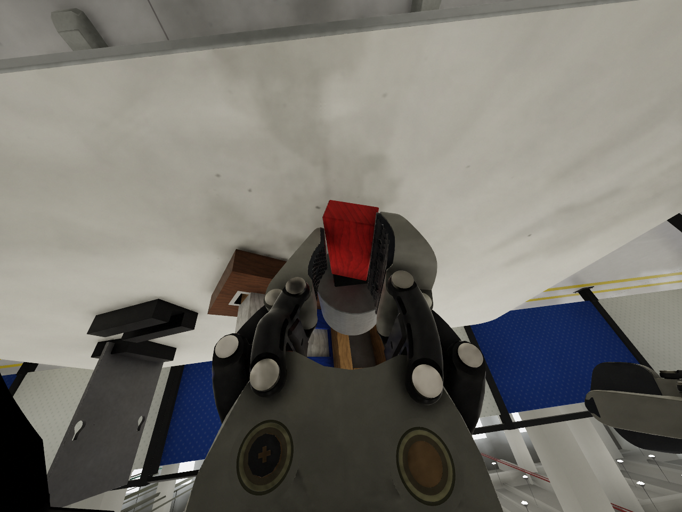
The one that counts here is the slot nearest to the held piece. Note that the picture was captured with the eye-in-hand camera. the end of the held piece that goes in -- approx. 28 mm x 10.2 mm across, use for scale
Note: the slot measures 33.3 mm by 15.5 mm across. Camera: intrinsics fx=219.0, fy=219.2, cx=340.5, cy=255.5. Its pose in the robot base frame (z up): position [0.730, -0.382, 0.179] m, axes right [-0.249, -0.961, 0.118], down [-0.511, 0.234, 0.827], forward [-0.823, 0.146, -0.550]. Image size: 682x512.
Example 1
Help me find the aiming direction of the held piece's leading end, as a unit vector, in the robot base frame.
[-0.97, 0.23, 0.01]

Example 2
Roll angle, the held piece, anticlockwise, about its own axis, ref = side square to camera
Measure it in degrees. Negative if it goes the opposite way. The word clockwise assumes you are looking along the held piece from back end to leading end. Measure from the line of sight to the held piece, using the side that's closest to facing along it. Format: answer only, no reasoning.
-11.5

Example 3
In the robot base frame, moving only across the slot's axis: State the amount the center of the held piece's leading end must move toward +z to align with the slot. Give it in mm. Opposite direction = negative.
0

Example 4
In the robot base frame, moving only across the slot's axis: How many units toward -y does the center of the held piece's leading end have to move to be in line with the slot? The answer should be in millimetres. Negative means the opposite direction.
4

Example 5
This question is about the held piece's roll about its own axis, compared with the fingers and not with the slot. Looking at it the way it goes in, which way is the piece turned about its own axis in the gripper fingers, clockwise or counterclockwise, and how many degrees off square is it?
11.9° clockwise

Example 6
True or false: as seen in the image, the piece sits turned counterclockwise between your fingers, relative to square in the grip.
False

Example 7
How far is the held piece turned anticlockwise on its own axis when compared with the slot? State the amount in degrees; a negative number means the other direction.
-20.8
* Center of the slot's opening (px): (354,275)
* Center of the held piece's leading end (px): (349,274)
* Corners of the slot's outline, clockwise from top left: (332,269), (372,265), (376,282), (334,287)
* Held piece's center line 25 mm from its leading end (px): (349,257)
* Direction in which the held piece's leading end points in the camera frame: [0.02, 0.56, 0.83]
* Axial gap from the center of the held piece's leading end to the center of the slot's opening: 2 mm
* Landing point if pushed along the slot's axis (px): (349,276)
